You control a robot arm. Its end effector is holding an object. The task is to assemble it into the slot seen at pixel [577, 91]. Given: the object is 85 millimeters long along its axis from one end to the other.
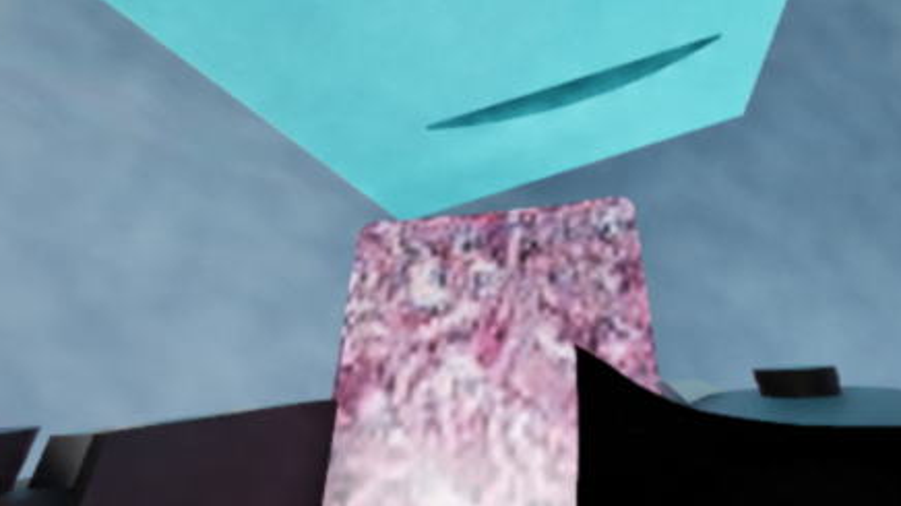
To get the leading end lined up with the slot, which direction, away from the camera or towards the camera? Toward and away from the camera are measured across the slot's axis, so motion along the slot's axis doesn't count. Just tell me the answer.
Towards

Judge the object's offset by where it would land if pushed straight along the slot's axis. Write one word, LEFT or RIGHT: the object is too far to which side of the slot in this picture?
LEFT

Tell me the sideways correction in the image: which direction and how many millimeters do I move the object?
Right, 22.3 mm

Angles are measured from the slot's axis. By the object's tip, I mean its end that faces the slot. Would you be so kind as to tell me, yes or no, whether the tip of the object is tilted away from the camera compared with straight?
No

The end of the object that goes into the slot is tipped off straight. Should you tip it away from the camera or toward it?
away

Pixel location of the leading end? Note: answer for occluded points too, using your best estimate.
x=493, y=210

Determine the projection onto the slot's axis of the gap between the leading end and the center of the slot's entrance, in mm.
14.3

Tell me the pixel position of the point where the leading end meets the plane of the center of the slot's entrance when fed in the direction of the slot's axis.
x=482, y=152

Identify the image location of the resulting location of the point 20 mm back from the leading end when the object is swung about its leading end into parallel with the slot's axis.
x=512, y=313
